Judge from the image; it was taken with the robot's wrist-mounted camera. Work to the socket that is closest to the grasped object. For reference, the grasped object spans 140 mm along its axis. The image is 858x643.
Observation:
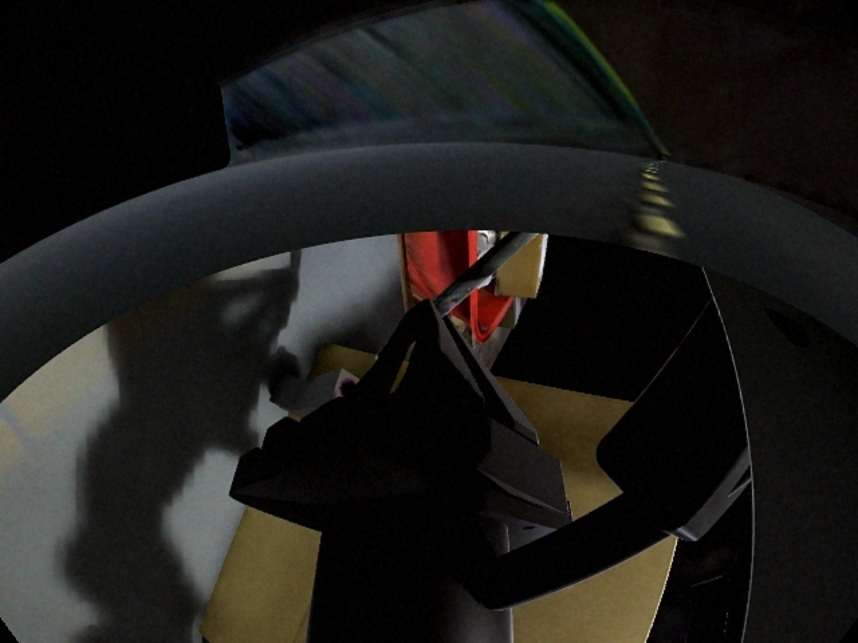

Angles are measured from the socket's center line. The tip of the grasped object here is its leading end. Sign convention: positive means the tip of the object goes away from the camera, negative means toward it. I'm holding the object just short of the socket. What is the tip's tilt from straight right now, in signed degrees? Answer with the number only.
-18

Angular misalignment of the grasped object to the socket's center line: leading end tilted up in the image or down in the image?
down

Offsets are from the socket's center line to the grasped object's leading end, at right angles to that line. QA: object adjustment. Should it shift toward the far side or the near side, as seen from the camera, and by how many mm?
Near side, 6.1 mm

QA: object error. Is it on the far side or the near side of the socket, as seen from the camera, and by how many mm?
Far side, 6.1 mm
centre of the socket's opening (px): (349, 389)
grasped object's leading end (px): (380, 359)
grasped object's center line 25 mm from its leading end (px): (414, 329)
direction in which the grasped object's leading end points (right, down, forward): [-0.71, 0.62, 0.32]
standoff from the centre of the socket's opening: 2.55 cm
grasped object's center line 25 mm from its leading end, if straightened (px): (413, 348)
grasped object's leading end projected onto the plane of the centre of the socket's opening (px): (352, 369)
